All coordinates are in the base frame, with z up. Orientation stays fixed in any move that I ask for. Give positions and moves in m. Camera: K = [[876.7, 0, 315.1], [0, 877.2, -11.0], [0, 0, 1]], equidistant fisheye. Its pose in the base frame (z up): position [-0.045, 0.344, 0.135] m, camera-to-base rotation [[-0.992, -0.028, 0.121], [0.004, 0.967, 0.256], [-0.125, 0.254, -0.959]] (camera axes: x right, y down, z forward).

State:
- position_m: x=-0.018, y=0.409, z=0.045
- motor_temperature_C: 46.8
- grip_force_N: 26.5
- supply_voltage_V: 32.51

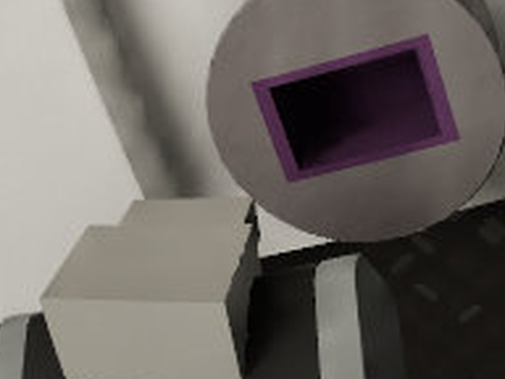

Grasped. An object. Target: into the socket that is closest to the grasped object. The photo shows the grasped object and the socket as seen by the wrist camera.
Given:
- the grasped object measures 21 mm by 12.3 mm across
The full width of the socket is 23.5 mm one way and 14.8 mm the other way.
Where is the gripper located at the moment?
x=-0.018, y=0.409, z=0.045
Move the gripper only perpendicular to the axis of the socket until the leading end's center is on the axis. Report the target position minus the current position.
x=-0.018, y=-0.006, z=0.000
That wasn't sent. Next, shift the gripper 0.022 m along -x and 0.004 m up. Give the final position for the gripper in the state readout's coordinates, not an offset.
x=-0.040, y=0.409, z=0.049
